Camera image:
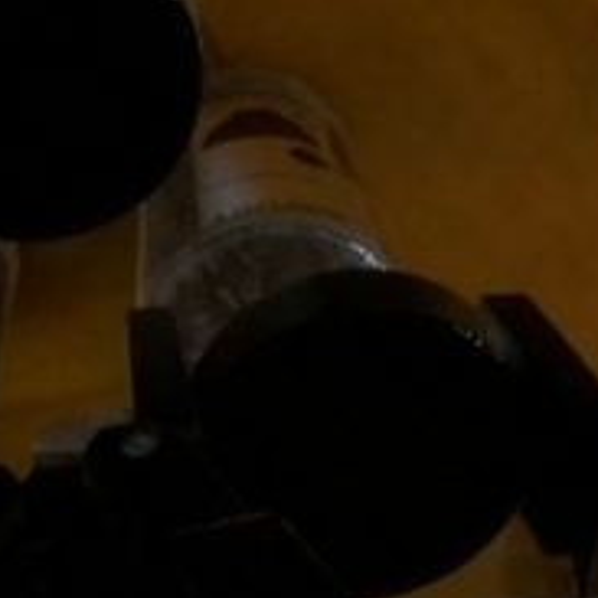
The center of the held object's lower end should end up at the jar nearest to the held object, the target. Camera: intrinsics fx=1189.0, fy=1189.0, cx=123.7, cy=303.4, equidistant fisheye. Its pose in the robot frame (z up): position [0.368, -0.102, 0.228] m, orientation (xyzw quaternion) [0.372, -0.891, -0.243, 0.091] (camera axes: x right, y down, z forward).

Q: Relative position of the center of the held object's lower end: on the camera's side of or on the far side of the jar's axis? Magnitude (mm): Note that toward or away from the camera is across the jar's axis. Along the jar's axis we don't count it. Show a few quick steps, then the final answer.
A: Leading end at (350,420), jar at (277,357)
Gap along the axis ≈ 26.0 mm
Pushed straight on, it lands at (326,319)
Its miss has a component of 26.9 px towards the camera
Scale that way ≈ 5.56 px/mm
Offset = 26.9 / 5.56 = 4.8 mm
Final answer: camera's side, 4.8 mm

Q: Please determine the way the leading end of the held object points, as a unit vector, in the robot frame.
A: [-0.04, 0.03, -1.00]

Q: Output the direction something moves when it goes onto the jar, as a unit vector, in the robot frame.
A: [0.00, 0.00, -1.00]

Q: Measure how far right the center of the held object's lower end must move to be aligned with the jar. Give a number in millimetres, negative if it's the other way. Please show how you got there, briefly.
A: Leading end at (350,420), jar at (277,357)
Gap along the axis ≈ 26.0 mm
Pushed straight on, it lands at (326,319)
Its miss has a component of 55.0 px right
Scale that way ≈ 6.57 px/mm
Offset = 55.0 / 6.57 = 8.4 mm
Final answer: -8.4

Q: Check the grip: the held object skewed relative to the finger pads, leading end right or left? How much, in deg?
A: right, 3°

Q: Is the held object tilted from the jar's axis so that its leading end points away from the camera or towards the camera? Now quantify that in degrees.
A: away, 3°

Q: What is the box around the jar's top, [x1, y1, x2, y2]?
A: [136, 230, 416, 469]

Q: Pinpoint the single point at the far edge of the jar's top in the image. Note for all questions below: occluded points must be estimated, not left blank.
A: (301,466)

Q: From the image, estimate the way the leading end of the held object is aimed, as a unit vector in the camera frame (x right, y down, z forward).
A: [0.03, -0.46, 0.89]

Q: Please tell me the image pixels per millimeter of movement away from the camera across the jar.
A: 5.5

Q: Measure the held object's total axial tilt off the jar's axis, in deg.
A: 3°
